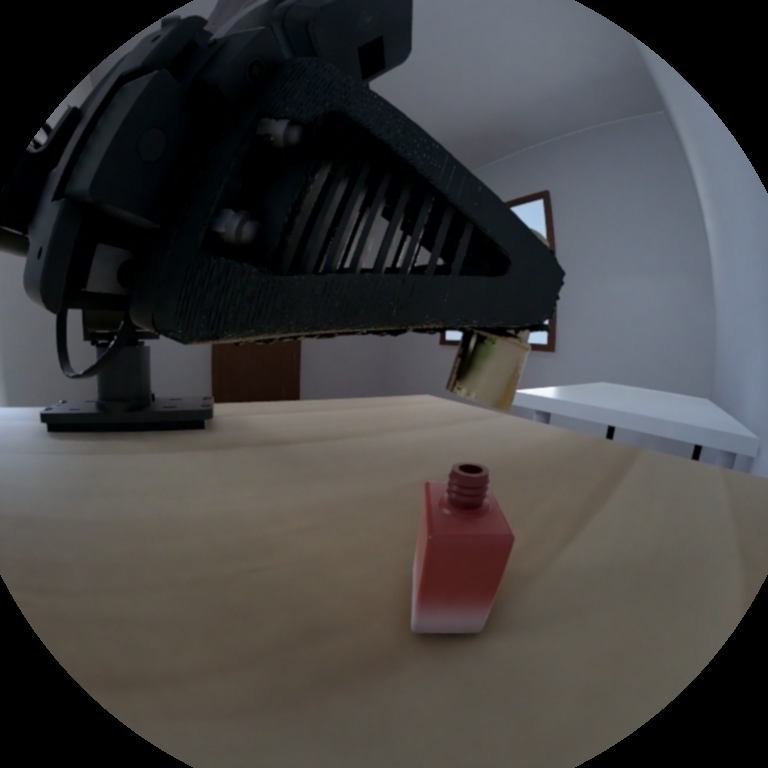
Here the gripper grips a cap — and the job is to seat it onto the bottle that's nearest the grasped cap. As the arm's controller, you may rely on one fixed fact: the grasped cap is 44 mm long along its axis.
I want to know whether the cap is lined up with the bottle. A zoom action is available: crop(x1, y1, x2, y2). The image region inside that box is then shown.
crop(390, 280, 620, 510)
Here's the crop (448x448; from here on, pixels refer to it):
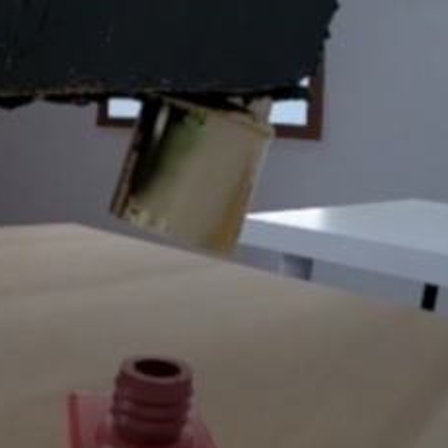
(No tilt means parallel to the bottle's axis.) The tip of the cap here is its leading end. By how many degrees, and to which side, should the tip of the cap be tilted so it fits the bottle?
13° to the right
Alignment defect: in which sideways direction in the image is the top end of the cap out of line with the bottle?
Right
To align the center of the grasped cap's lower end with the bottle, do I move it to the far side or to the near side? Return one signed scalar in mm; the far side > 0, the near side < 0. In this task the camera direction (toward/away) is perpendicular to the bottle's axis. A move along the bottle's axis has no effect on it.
0
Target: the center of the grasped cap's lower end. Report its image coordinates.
(171, 230)
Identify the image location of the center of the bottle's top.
(156, 367)
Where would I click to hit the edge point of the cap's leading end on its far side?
(171, 224)
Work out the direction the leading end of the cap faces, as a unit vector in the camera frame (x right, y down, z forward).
[-0.28, 0.95, 0.15]
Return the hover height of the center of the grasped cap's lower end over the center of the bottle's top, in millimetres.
19 mm
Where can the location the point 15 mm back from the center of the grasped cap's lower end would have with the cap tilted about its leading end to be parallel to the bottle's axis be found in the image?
(180, 112)
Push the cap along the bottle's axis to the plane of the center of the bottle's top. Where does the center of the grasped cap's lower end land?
(154, 367)
